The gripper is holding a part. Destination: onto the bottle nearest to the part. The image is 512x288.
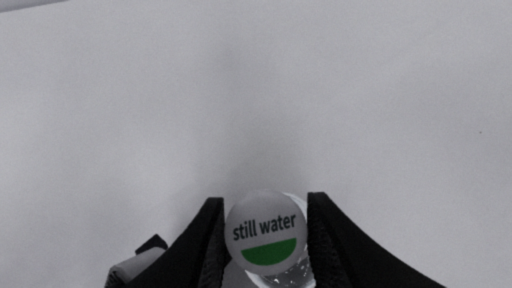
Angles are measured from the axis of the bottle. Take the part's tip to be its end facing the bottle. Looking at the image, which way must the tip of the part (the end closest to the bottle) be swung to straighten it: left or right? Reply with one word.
right
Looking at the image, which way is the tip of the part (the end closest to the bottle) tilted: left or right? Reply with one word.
left
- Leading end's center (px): [265, 228]
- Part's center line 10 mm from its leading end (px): [265, 231]
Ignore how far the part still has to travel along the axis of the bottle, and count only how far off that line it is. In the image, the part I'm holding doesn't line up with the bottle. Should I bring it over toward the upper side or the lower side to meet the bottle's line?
upper
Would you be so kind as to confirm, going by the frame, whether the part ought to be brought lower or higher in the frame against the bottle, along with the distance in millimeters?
Higher, 4.0 mm
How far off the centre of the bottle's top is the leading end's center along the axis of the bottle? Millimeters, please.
Hard to tell when looking along the axis: about 2 to 17 mm. A look from the side would settle it.
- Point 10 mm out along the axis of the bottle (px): [281, 215]
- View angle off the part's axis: 6°
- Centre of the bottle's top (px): [282, 220]
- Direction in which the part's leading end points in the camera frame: [0.00, 0.16, 0.99]
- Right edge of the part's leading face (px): [304, 227]
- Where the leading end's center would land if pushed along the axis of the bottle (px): [266, 231]
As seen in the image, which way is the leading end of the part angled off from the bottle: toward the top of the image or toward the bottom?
top
